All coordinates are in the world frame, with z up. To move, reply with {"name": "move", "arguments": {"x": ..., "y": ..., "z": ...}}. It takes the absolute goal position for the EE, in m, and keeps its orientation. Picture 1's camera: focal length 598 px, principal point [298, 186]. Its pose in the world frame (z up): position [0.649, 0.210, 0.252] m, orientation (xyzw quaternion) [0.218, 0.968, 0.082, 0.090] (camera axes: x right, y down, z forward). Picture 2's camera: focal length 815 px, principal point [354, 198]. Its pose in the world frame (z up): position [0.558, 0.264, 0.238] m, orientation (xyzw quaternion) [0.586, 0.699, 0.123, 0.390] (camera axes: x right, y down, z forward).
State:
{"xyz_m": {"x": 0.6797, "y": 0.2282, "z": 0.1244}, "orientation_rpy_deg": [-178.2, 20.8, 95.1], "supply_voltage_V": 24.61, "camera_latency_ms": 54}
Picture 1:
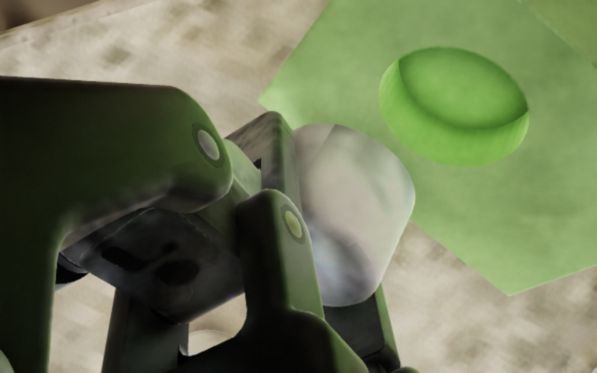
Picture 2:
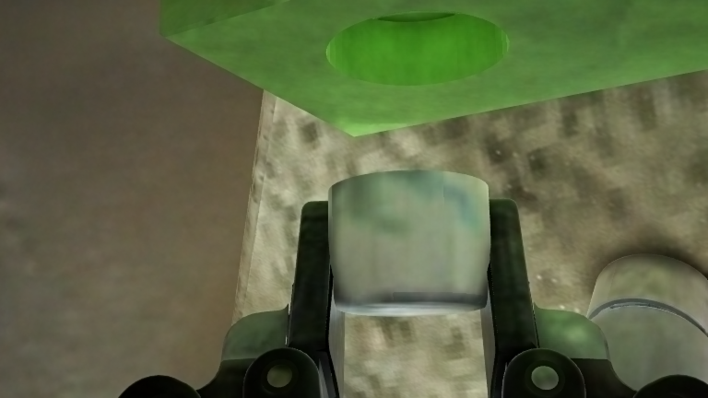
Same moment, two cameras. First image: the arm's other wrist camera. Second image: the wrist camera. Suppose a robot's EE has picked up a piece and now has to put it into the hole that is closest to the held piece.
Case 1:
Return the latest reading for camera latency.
54 ms
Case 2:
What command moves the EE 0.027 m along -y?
{"name": "move", "arguments": {"x": 0.6797, "y": 0.2012, "z": 0.1244}}
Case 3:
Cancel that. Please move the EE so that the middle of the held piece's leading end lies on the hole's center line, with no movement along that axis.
{"name": "move", "arguments": {"x": 0.6657, "y": 0.2329, "z": 0.1322}}
